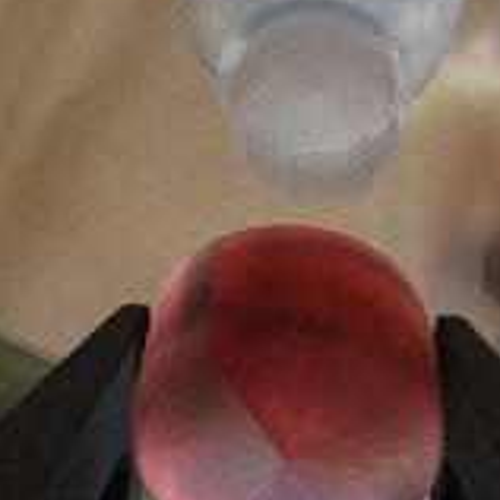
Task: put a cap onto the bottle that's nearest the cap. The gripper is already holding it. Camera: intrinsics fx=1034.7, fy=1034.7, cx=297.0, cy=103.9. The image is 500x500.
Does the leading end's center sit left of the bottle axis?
Yes
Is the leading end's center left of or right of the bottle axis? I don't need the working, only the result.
Left
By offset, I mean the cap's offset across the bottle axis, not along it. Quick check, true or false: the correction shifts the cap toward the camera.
True
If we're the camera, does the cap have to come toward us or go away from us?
toward us
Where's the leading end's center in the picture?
[291, 342]
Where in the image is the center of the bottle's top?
[313, 134]
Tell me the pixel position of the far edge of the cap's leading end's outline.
[288, 445]
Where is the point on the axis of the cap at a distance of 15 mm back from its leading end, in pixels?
[288, 444]
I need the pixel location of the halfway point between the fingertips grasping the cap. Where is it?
[291, 353]
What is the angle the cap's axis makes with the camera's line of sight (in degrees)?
41.7 deg
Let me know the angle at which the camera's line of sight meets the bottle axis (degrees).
30.9 deg
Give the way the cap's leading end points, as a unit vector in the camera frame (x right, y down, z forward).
[0.02, -0.48, 0.88]
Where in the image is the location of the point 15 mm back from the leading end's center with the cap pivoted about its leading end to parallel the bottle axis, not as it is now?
[287, 445]
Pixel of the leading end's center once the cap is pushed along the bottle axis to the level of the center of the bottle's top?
[300, 139]
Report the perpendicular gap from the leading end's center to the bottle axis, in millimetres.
2.1 mm
